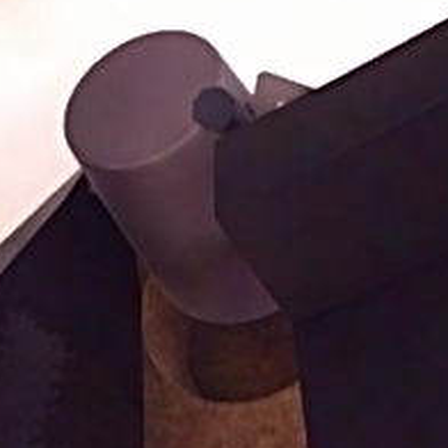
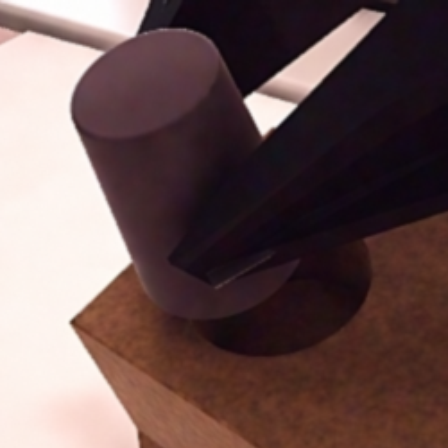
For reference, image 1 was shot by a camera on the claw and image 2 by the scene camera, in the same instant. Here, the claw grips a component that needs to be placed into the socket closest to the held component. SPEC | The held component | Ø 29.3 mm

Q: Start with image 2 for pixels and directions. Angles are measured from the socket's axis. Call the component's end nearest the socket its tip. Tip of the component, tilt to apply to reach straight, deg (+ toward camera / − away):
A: 2°

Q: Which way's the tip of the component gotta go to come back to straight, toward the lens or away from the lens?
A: Toward

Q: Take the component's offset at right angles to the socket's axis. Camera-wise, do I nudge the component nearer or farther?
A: nearer

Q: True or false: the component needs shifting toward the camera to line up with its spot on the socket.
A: True

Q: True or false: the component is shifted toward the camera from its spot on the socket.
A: False

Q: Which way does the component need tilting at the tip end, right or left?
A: Left

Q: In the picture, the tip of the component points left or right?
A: right

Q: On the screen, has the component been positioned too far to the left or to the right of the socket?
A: It has been positioned too far to the left.
